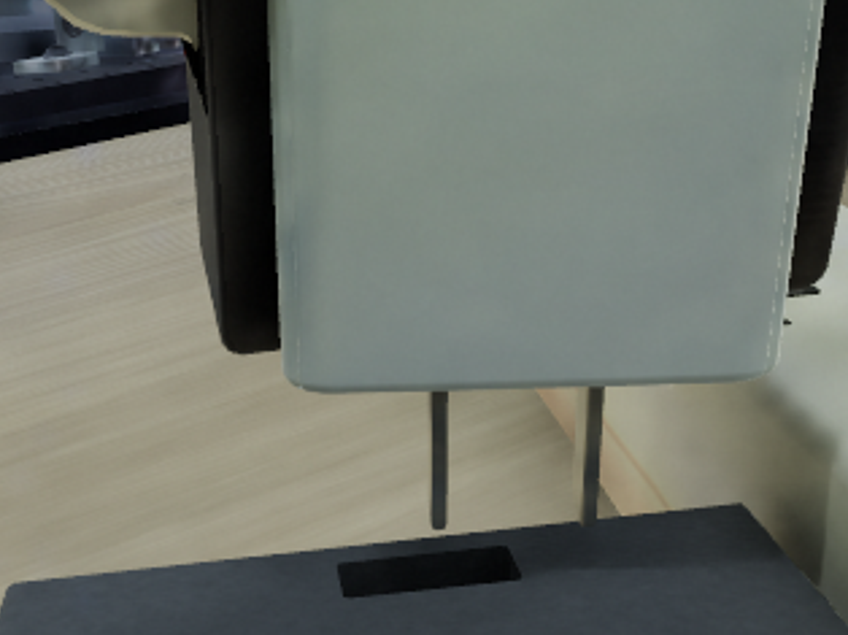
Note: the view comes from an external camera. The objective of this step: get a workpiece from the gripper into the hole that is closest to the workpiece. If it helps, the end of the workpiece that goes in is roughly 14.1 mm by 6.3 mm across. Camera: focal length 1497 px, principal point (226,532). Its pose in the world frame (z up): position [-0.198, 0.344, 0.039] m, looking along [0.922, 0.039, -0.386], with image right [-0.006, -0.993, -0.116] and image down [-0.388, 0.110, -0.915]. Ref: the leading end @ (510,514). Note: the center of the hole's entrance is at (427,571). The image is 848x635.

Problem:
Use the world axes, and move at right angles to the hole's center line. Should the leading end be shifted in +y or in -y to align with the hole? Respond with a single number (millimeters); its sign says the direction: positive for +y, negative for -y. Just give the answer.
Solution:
8
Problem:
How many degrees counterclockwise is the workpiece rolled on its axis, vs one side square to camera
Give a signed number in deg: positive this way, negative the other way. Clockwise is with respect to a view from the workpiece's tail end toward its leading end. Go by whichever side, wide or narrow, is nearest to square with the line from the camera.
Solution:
5
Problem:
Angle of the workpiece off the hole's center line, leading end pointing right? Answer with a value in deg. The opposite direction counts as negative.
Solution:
-3
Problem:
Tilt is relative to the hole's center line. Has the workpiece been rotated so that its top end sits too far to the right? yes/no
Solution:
yes
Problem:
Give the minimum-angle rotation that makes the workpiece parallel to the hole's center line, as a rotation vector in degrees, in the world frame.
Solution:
[-3, 4, 0]
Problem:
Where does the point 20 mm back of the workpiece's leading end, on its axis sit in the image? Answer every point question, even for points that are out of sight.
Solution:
(514,293)
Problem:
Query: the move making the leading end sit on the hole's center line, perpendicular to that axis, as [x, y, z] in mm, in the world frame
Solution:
[-3.2, 7.9, 0.0]
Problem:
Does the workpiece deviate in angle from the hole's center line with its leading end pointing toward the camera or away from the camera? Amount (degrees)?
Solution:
away, 4°
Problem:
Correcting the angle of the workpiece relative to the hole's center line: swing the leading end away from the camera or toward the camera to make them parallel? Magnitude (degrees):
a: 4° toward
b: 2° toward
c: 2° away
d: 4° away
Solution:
a
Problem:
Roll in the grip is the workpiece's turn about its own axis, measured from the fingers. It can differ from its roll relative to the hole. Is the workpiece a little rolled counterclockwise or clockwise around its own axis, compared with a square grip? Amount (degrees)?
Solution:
clockwise, 12°
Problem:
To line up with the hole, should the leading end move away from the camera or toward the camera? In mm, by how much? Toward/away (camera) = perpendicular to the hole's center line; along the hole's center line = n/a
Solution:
toward, 4 mm
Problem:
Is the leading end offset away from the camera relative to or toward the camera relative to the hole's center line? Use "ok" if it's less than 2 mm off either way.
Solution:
away
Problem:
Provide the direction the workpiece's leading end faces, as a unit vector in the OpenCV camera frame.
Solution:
[0.07, 0.89, 0.45]
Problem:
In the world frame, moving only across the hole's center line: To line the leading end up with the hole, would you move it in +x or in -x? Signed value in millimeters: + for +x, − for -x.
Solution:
-3
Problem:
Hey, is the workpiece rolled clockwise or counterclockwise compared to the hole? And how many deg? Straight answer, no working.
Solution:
clockwise, 6°
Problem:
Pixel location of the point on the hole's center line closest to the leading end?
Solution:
(424,539)
